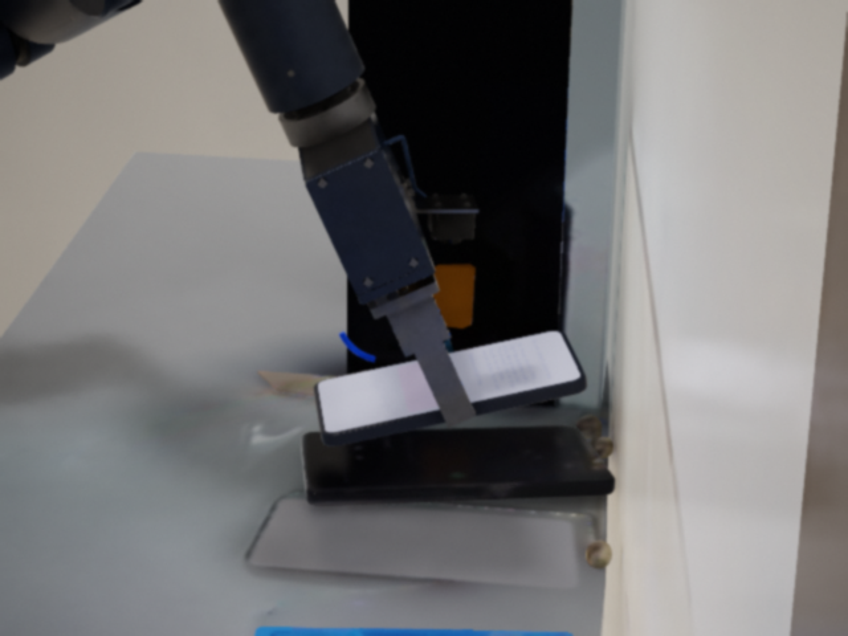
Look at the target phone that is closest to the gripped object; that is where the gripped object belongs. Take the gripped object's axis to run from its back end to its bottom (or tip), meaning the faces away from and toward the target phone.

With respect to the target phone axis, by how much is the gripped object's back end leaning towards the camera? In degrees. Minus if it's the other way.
1.5
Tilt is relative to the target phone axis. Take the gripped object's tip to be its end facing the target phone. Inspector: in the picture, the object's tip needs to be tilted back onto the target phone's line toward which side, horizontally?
Left
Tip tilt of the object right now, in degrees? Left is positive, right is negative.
-11.5°
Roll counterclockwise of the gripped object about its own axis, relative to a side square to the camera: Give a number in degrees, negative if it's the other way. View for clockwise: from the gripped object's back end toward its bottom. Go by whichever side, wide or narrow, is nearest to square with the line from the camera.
2.6
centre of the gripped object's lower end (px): (448, 392)
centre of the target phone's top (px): (454, 455)
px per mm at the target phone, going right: 1.7
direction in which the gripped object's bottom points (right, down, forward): [0.18, 0.91, 0.37]
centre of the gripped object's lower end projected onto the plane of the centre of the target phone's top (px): (446, 455)
